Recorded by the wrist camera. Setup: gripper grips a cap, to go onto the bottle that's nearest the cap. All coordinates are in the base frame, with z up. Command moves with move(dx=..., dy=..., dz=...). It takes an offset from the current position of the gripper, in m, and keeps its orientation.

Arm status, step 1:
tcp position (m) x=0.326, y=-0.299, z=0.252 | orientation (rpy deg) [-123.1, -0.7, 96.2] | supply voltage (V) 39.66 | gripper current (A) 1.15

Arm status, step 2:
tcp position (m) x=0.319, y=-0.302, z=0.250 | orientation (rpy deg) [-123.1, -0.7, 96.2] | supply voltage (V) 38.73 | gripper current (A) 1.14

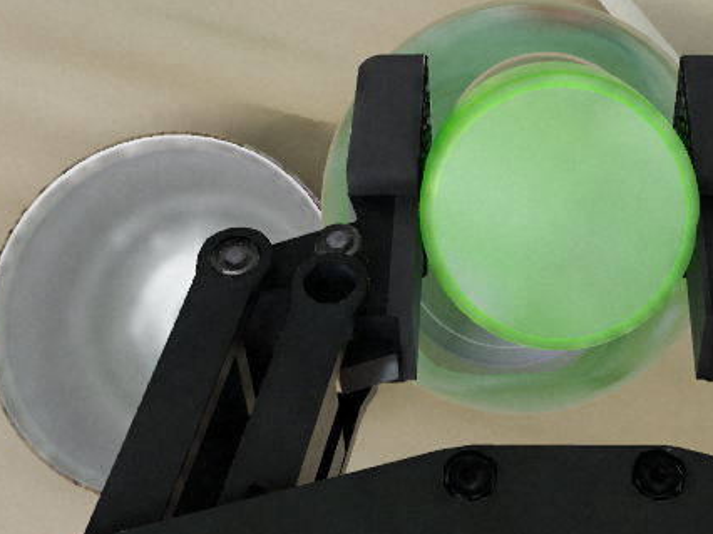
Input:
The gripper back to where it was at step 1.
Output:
move(dx=0.007, dy=0.003, dz=0.002)
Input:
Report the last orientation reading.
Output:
[-123.1, -0.7, 96.2]
